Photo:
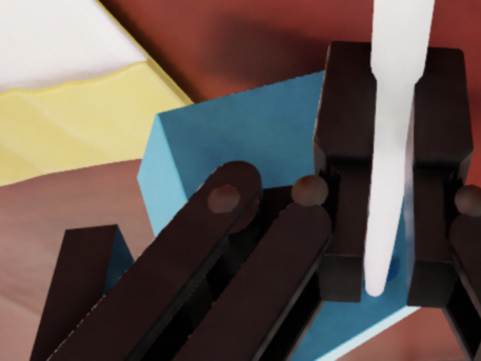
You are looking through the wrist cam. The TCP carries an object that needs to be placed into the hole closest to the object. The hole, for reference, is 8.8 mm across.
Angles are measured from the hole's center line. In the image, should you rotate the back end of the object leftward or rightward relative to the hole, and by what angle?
Rightward, 20°
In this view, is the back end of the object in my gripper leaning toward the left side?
Yes
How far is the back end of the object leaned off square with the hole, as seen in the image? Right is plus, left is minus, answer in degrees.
-20°
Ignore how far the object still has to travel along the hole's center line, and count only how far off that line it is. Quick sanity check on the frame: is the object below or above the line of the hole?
Below
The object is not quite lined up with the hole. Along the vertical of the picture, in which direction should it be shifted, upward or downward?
Upward
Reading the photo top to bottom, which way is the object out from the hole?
Toward the bottom
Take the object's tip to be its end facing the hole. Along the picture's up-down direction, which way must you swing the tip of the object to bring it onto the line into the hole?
Upward
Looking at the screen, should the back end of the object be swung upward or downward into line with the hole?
downward
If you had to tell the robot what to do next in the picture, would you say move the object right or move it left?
I'd say move it right.
